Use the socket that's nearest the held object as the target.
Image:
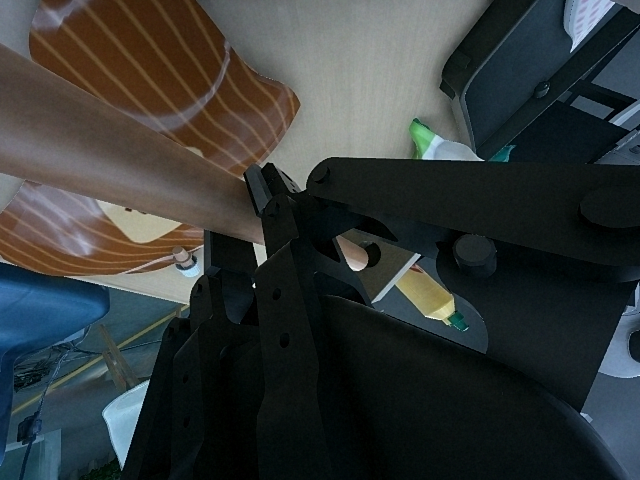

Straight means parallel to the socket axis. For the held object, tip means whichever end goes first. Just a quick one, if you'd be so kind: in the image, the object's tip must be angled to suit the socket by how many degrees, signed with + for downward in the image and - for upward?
-5°
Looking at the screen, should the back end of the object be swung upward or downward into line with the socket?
downward
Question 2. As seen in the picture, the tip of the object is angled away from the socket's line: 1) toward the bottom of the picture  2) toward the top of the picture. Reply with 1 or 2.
1
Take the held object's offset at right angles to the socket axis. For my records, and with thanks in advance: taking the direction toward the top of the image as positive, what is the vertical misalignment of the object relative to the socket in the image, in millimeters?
-7.3 mm
